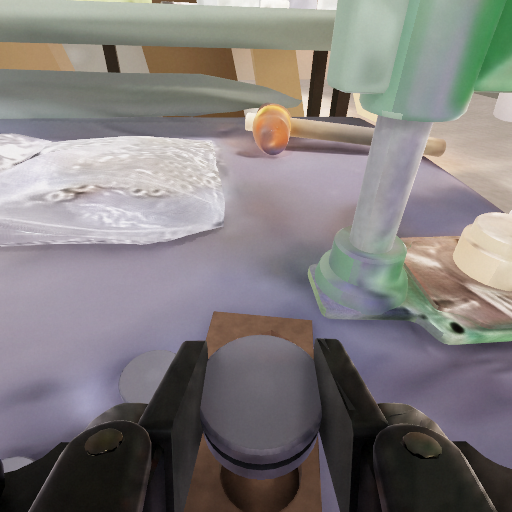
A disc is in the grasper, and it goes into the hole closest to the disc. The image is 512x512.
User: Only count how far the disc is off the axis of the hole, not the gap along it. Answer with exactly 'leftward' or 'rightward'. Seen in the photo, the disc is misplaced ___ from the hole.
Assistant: leftward
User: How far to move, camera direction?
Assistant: 11 mm away from the camera.
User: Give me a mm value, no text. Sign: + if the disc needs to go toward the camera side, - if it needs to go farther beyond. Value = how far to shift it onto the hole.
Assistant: -11
